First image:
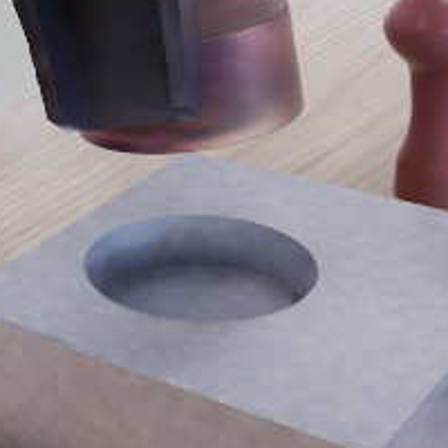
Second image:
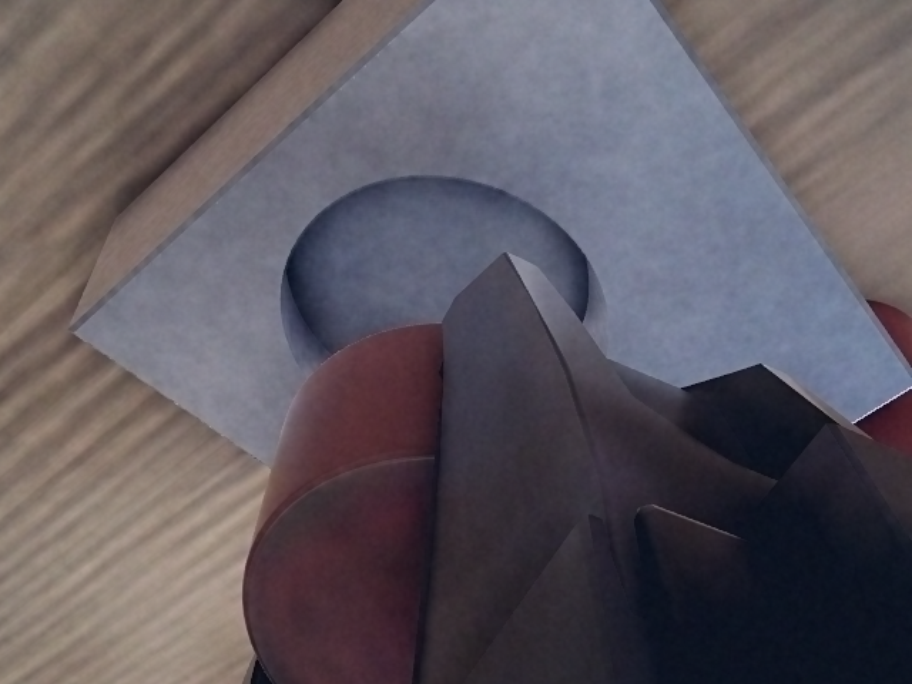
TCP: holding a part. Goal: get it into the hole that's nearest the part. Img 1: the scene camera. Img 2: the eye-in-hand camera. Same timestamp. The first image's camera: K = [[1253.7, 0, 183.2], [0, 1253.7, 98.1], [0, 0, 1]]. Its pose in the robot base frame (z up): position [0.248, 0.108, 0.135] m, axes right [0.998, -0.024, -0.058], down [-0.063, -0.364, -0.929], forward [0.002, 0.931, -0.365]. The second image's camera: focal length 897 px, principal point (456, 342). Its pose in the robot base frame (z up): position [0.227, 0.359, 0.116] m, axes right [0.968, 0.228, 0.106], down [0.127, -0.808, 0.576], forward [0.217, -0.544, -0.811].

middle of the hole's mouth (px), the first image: (199, 264)
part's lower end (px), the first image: (189, 117)
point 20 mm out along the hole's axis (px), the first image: (192, 160)
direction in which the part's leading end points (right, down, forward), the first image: [0.16, 0.94, 0.30]
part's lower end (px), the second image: (479, 495)
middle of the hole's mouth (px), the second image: (450, 330)
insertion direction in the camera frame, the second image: [-0.11, -0.58, 0.81]
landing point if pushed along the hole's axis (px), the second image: (449, 329)
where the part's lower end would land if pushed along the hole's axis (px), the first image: (198, 263)
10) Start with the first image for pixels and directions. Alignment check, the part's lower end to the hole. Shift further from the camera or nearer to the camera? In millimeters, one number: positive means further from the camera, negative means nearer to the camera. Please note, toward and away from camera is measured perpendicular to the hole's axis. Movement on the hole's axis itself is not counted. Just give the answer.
0
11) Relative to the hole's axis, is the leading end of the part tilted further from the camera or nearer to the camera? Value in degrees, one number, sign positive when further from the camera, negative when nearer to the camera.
-4
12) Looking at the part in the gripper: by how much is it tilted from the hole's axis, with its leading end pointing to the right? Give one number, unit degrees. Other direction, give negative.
+6
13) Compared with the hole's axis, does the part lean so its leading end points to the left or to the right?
right
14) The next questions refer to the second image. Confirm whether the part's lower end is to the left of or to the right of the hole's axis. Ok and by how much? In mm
0 mm
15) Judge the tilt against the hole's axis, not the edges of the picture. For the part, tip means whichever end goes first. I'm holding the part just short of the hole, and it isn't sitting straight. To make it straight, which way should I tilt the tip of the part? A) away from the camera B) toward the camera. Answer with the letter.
B
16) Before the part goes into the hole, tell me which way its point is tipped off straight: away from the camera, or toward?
Away
